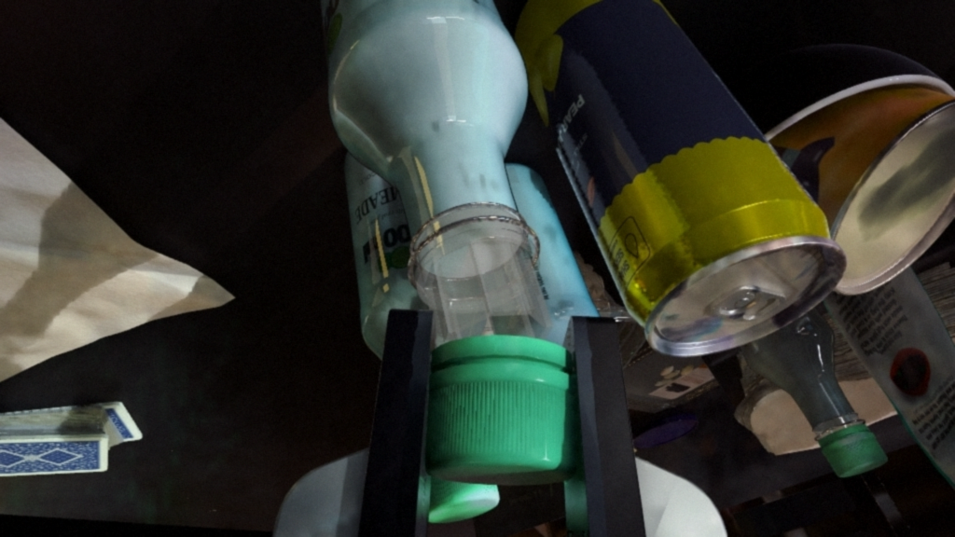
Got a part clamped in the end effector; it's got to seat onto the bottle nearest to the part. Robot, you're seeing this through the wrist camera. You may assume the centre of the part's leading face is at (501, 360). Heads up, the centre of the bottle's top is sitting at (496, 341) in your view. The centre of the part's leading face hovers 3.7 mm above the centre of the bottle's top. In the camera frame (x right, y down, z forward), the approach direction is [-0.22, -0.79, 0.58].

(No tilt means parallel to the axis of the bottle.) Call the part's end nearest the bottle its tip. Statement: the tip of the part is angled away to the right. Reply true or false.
true

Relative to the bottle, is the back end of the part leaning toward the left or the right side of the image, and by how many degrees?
Toward the left side, 15.0 degrees

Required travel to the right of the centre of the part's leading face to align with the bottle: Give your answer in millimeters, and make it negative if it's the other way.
0.1

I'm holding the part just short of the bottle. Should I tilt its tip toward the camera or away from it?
Away from the camera.

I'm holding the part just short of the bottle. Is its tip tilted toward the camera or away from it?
Toward the camera.

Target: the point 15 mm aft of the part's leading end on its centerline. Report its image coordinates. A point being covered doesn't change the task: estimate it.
(500, 449)

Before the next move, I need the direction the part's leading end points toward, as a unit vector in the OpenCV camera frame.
[0.03, -0.89, 0.46]

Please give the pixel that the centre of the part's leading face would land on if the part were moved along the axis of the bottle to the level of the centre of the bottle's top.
(495, 341)

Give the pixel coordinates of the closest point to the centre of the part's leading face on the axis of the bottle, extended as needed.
(501, 360)
